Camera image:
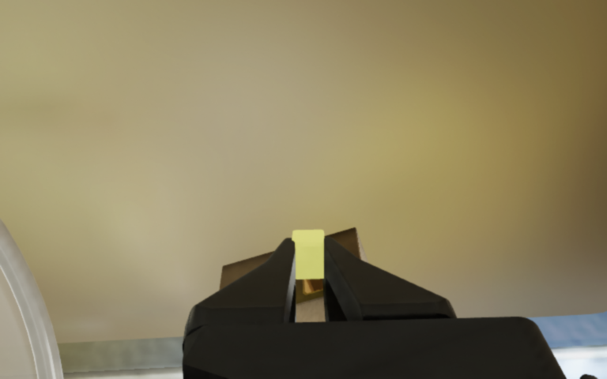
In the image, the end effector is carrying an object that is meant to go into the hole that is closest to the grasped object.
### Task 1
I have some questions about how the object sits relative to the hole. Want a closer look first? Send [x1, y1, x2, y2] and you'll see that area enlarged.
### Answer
[270, 220, 390, 340]
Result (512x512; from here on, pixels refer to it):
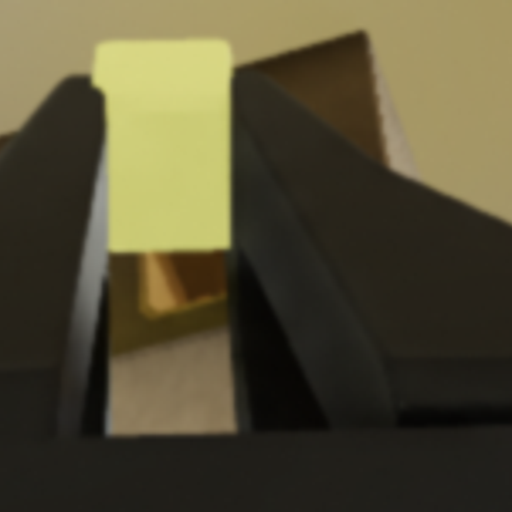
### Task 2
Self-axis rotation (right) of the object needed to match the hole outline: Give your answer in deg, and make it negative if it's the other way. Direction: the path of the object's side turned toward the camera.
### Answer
+3
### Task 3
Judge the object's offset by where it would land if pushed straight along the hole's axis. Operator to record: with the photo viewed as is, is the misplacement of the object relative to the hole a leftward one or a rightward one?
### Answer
Leftward
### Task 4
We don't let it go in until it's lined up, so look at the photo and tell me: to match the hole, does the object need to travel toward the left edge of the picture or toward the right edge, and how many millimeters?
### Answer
Toward the right edge, 2.7 mm
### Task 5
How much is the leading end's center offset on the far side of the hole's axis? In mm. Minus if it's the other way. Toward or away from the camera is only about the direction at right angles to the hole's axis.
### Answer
-3.8
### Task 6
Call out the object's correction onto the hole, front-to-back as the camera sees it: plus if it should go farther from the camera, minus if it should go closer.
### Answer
+3.8 mm
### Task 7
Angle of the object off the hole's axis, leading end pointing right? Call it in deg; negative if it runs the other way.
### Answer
-16
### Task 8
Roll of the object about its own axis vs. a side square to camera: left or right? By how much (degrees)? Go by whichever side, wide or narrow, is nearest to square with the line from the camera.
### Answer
3° left
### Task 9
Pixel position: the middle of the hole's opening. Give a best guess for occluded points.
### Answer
[219, 249]
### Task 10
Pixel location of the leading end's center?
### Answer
[169, 221]
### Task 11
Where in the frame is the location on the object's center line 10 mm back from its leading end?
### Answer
[163, 112]
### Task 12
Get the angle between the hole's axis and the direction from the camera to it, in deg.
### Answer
53
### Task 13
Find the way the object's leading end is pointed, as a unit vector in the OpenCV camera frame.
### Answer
[0.05, 0.87, 0.49]
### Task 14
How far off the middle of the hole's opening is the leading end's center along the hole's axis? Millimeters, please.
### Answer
7.0 mm
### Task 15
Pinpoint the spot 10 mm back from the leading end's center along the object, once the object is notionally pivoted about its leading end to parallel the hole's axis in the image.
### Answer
[125, 120]
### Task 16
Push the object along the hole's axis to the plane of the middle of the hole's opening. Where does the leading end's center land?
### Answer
[199, 290]
